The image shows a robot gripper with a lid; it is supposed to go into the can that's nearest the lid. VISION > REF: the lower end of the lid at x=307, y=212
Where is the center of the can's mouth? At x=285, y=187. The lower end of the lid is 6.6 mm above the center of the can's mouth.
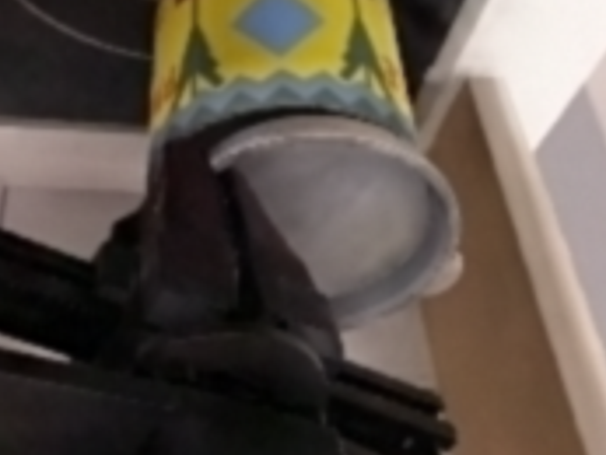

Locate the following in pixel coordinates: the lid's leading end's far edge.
x=313, y=293
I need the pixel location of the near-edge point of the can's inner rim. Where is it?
x=277, y=109
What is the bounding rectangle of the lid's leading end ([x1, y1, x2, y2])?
[177, 114, 435, 294]
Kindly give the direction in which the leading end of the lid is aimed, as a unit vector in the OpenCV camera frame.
[-0.05, -0.59, 0.80]
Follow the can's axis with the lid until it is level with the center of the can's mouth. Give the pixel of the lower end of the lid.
x=305, y=187
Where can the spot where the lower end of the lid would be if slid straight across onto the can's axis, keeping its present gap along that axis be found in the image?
x=286, y=212
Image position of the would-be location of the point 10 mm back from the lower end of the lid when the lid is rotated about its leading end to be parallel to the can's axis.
x=311, y=253
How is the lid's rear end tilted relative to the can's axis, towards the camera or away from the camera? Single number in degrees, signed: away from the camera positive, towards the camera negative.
-12
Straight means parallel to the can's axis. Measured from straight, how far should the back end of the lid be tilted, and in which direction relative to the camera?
12°, away from the camera
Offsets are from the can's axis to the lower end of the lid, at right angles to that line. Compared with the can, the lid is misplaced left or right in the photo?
Right
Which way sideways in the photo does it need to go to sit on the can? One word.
left
